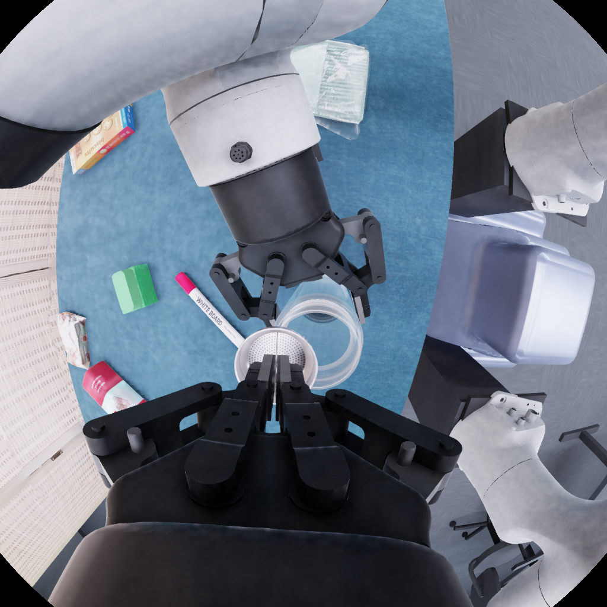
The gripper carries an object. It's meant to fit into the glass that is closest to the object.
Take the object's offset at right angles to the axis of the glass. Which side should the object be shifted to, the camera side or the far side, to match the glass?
The camera side, 7.8 mm.

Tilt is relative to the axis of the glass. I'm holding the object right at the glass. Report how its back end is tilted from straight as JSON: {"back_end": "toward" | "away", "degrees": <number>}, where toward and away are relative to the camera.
{"back_end": "toward", "degrees": 6.2}

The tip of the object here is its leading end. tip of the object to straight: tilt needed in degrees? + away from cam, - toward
-6.2°

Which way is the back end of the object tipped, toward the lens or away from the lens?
Toward the lens

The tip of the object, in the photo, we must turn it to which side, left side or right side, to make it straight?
right

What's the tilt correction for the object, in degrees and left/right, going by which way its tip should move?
7.0° right

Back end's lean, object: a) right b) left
a

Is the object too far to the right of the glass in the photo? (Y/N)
N
